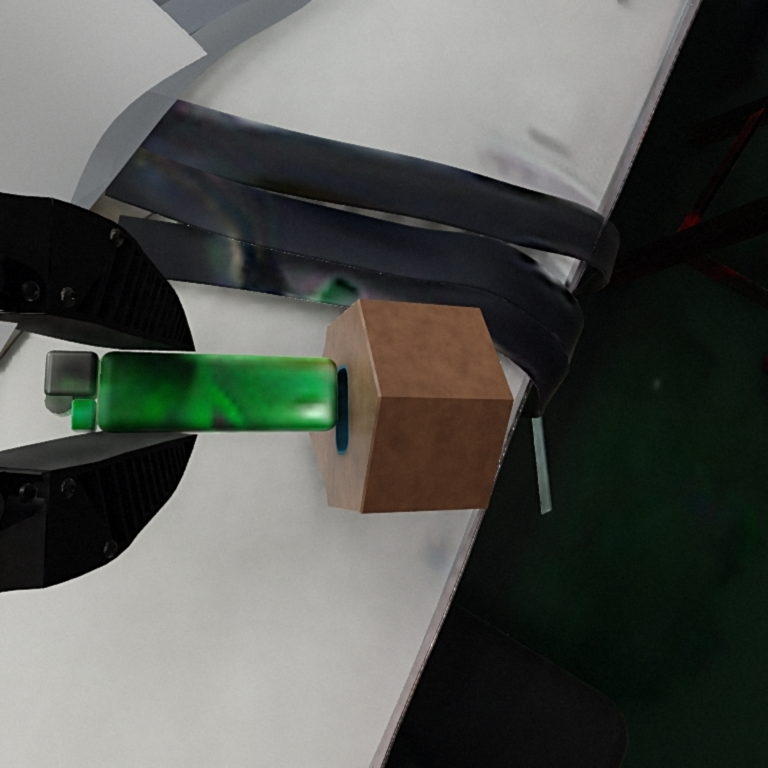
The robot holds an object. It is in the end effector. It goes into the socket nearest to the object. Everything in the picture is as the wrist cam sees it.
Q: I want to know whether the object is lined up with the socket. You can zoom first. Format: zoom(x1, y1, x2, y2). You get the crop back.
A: zoom(80, 250, 510, 680)
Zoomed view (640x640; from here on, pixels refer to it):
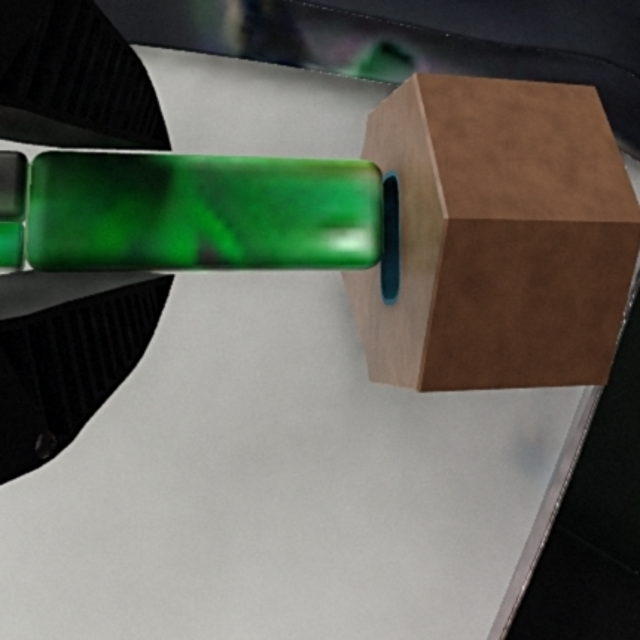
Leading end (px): (380, 215)
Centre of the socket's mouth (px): (389, 237)
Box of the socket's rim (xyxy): [380, 171, 399, 300]
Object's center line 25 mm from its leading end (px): (260, 212)
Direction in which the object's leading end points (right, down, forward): [0.94, 0.03, 0.33]
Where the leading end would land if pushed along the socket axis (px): (389, 216)
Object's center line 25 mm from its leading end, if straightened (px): (260, 213)
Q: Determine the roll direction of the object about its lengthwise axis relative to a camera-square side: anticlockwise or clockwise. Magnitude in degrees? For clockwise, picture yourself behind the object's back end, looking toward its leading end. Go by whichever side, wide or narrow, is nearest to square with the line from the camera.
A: 10° anticlockwise
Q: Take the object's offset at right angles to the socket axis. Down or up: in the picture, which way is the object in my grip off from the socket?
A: up
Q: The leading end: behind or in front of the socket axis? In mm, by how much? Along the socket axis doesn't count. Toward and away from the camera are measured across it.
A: 0 mm
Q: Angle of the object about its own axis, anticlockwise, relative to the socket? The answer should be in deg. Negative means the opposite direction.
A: 2
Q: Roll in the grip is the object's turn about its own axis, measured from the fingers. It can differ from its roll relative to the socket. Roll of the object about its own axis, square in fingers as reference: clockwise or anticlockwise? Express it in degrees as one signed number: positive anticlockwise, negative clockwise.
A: 10
